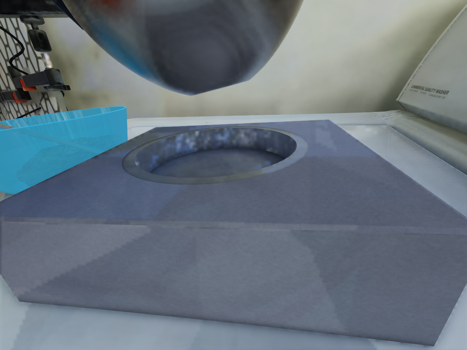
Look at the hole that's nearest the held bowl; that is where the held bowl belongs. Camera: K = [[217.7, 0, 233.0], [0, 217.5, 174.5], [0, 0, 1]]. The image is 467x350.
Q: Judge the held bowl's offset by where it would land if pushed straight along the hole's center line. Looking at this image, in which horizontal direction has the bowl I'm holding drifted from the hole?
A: To the right.
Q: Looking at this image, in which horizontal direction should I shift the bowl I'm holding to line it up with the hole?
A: To the left.
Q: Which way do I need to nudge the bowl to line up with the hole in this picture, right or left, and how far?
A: Left, 4 mm
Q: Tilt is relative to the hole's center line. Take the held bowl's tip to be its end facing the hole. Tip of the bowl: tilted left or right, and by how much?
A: Right by 9°
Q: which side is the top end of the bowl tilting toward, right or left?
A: left
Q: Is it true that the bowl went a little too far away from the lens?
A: Yes
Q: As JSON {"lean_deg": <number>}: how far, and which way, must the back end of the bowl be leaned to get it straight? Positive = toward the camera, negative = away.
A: {"lean_deg": 3}
